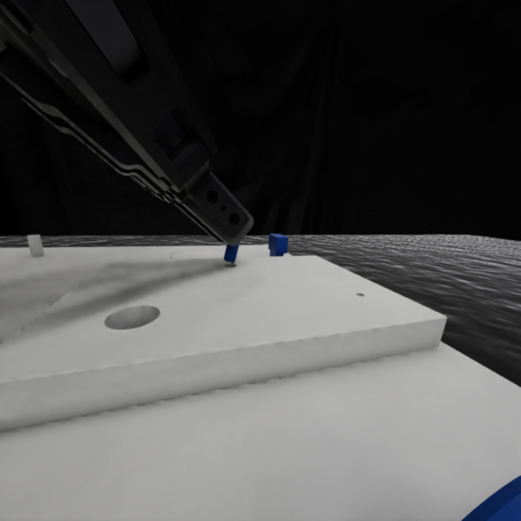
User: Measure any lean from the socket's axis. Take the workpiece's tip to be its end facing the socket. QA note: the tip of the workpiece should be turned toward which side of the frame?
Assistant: Right
